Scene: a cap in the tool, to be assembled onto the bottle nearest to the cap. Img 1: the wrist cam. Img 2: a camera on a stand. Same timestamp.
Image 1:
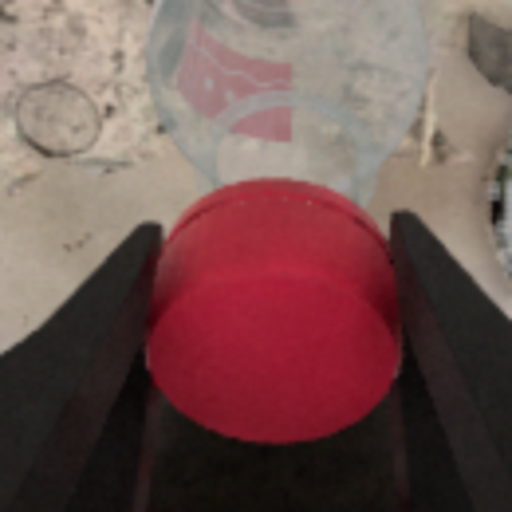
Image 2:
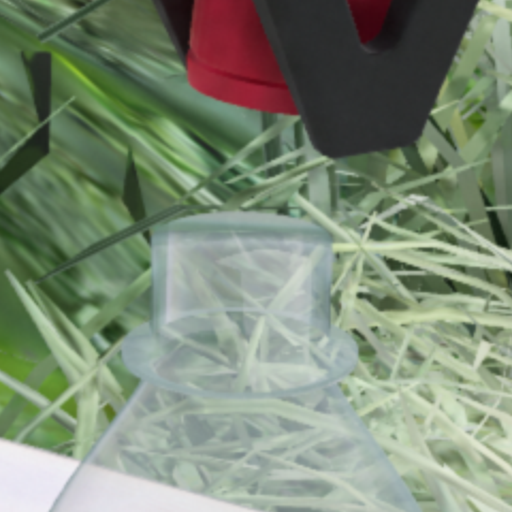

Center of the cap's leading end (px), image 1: (276, 275)
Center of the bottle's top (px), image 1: (286, 230)
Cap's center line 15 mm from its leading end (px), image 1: (272, 350)
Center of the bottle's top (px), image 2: (241, 240)
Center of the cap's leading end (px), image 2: (301, 88)
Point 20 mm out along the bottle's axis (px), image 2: (244, 101)
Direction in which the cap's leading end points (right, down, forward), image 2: [-0.10, 0.96, 0.25]
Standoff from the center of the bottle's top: 20.4 mm
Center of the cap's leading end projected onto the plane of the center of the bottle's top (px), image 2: (298, 229)
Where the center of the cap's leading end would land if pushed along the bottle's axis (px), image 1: (277, 185)

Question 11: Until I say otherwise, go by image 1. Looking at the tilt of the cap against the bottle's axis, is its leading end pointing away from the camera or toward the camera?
Away

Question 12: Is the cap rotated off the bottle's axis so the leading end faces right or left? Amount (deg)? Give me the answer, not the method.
Right, 1 deg

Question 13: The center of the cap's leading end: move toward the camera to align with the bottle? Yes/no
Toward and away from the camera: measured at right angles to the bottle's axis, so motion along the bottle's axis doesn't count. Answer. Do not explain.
No

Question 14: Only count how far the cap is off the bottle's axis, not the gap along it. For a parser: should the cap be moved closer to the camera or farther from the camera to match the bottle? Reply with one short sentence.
It should be moved farther from the camera.
